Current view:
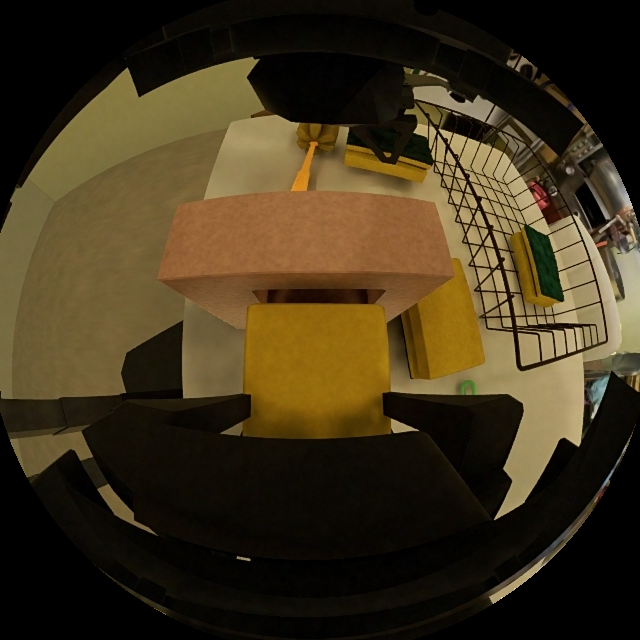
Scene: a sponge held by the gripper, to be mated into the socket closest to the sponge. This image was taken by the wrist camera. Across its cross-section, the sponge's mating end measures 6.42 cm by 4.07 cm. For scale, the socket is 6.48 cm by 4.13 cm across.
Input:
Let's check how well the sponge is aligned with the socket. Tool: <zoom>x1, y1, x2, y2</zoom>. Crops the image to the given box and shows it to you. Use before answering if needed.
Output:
<zoom>200, 230, 440, 470</zoom>
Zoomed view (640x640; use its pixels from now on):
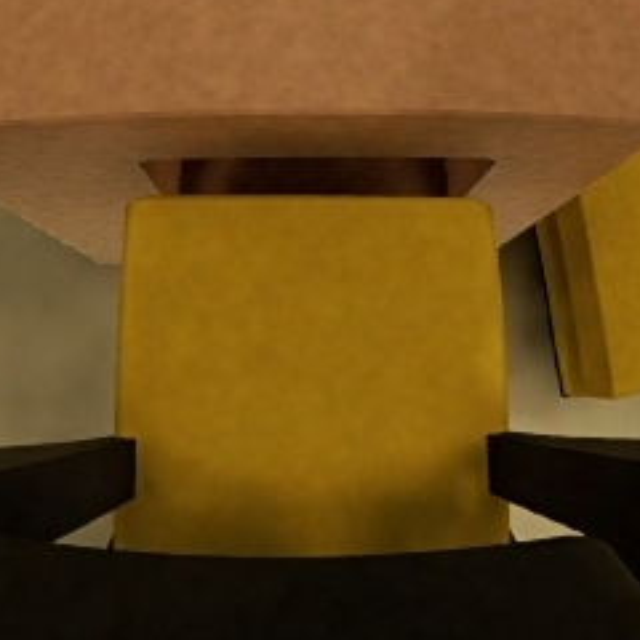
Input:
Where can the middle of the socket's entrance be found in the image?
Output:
(316, 191)
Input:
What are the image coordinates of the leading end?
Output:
(308, 226)
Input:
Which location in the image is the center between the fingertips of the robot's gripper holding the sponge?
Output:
(309, 462)
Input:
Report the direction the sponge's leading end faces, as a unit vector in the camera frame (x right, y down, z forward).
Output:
[-0.01, -0.96, 0.29]
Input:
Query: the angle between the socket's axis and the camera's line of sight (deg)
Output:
73
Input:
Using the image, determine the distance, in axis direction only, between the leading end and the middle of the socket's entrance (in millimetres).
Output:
7.8
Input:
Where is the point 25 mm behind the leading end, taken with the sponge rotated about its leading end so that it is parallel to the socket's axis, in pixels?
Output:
(310, 352)
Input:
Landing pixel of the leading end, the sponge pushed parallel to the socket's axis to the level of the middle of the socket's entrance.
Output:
(307, 189)
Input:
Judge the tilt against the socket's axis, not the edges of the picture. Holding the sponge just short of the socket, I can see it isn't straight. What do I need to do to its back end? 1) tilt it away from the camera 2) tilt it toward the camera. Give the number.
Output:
1
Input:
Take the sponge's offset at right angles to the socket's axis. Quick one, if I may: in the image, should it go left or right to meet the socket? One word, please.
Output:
right
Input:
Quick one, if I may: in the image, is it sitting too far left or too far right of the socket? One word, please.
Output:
left
